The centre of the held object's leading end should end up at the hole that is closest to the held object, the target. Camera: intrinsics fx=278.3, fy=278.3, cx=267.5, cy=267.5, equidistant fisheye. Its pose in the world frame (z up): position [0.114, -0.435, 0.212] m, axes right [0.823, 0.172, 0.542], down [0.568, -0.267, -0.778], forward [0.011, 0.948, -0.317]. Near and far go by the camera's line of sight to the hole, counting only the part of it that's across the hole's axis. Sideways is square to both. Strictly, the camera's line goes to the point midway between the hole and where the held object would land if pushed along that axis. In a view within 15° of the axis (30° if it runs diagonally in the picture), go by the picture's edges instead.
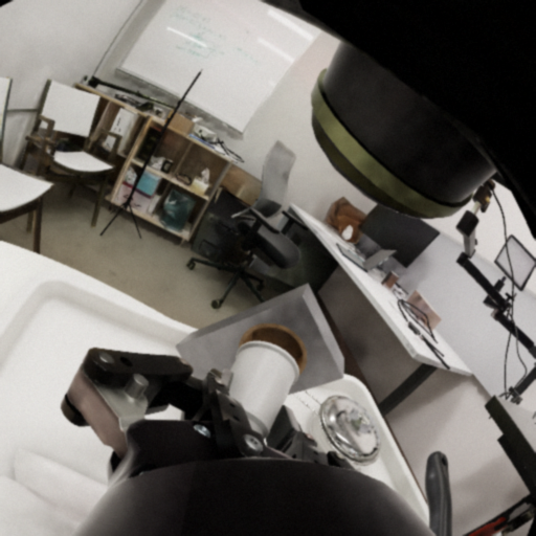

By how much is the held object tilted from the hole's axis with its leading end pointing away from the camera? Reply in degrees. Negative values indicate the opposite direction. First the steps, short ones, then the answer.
Leading end at x=267, y=365
30 mm back along its center line: x=251, y=397
If it were straight, that would be at x=255, y=390
The difference has a component of 9.4 px away from the camera
At about 1.16 px/mm, that's 9.4 / 1.16 = 8.1 mm
Its back end leans asin(8.1 / 30) = 16° that way, so its leading end points towards the camera
Answer: -16

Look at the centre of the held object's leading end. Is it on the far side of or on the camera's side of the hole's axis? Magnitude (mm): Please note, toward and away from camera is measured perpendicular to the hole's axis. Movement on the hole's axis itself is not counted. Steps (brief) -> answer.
Leading end at x=267, y=365, hole at x=271, y=355
Gap along the axis ≈ 19.1 mm
Pushed straight in, it lands at x=273, y=352
Its miss has a component of 3.1 px towards the camera
Scale that way ≈ 1.08 px/mm
Offset = 3.1 / 1.08 = 2.9 mm
Answer: Camera's side, 2.9 mm

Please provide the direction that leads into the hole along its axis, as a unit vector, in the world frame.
[0.09, 1.00, 0.00]

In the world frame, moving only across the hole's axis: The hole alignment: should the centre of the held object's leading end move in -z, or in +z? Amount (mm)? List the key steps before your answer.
Move right ≈ -0.3 mm, along [0.97, -0.09, 0.22]
Move away from the camera ≈ 2.9 mm, along [0.22, -0.02, -0.98]
z: -0.3 × 0.22 + 2.9 × -0.98 = -2.9 mm
Answer: -z, 2.9 mm

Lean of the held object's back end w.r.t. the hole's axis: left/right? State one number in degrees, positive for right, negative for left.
0

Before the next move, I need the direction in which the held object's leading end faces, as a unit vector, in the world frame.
[0.04, 0.96, 0.27]

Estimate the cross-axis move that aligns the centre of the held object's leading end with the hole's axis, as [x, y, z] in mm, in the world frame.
[0.4, 0.0, -2.9]

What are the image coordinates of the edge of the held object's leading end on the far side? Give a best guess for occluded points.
x=259, y=382

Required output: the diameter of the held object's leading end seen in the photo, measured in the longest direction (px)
66 px

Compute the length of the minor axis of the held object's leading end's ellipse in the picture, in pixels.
41 px

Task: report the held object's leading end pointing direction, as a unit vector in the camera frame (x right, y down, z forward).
[0.34, -0.44, 0.83]
